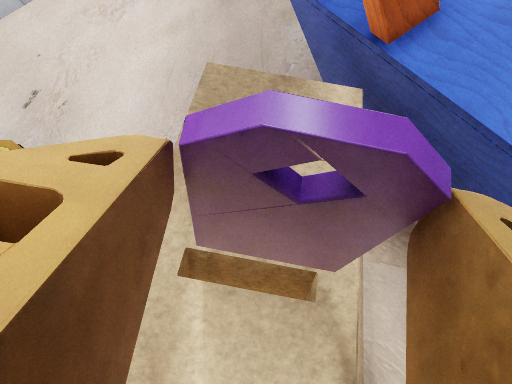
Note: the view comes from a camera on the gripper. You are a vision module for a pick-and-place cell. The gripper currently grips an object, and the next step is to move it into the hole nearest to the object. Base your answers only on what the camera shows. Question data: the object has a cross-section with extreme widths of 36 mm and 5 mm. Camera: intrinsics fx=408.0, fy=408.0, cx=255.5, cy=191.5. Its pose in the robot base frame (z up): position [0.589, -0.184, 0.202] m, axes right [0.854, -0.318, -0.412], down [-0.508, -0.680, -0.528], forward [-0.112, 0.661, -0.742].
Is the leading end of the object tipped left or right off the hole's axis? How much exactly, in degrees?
3° left
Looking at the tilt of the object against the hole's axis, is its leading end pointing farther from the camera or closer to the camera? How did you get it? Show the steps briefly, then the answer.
Leading end at (267, 249)
50 mm back along its center line: (311, 169)
If it were straight, that would be at (301, 99)
The difference has a component of 59.0 px closer to the camera
At about 4.86 px/mm, that's 59.0 / 4.86 = 12.1 mm
Its tail end leans asin(12.1 / 50) = 14° that way, so its leading end points farther from the camera
So: farther
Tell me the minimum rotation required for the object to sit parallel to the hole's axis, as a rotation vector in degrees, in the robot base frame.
[-12, 3, 7]
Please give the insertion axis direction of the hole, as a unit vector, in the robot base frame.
[-0.45, 0.17, -0.88]
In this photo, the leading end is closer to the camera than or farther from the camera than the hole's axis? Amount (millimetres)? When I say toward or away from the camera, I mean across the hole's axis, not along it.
0.9 mm closer
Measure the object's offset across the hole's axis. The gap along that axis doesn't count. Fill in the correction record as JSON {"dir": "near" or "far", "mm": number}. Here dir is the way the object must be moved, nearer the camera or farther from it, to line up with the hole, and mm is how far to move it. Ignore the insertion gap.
{"dir": "far", "mm": 0.9}
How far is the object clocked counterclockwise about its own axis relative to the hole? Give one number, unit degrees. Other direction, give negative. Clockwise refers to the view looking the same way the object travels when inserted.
1
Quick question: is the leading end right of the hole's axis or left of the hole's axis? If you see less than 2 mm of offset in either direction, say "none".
right
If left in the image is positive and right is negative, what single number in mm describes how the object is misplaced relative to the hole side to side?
-3.9 mm
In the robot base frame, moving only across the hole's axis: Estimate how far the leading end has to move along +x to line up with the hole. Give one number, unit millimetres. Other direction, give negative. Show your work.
Move right ≈ -3.9 mm, along [0.75, -0.46, -0.48]
Move farther from the camera ≈ 0.9 mm, along [0.48, 0.87, -0.08]
x: -3.9 × 0.75 + 0.9 × 0.48 = -2.5 mm
So: -2.5
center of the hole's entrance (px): (248, 274)
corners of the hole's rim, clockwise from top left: (185, 247), (318, 272), (315, 302), (176, 275)
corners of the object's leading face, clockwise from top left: (200, 226), (337, 253), (335, 272), (195, 245)
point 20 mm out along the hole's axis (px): (253, 241)
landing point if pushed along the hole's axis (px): (261, 279)
